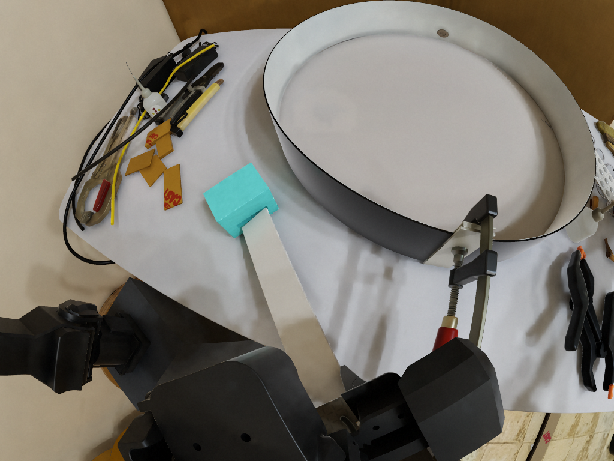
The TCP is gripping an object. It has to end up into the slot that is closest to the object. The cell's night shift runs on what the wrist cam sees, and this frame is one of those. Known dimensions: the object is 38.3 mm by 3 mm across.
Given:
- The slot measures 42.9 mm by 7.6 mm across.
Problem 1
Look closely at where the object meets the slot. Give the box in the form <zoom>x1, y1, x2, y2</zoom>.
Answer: <zoom>220, 160, 380, 320</zoom>
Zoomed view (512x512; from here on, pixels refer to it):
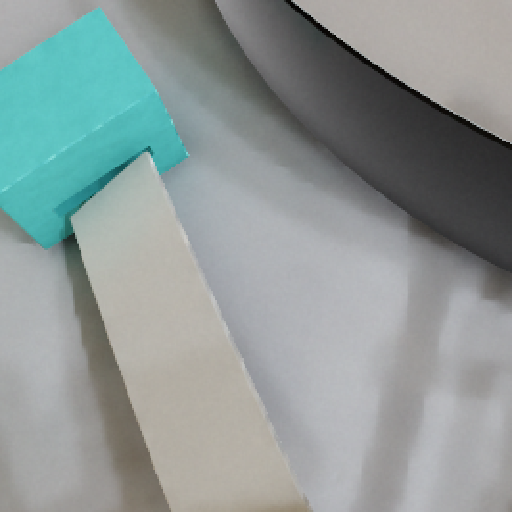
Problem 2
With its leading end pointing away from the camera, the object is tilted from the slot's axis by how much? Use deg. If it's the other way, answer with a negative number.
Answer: 16.0
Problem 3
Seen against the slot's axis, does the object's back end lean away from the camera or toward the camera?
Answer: toward
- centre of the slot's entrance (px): (103, 181)
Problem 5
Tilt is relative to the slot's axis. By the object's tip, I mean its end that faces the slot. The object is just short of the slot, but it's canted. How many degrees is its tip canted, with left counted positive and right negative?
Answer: -7.7°
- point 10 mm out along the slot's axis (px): (115, 202)
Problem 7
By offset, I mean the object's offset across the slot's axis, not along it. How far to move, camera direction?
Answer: 5.7 mm away from the camera.
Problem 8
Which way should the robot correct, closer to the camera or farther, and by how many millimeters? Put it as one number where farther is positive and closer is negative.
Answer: +5.7 mm
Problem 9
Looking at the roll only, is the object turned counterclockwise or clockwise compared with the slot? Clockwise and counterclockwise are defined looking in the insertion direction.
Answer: counterclockwise
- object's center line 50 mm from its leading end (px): (147, 287)
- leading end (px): (108, 185)
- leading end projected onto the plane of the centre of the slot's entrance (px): (101, 173)
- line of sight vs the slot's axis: 59.3 deg
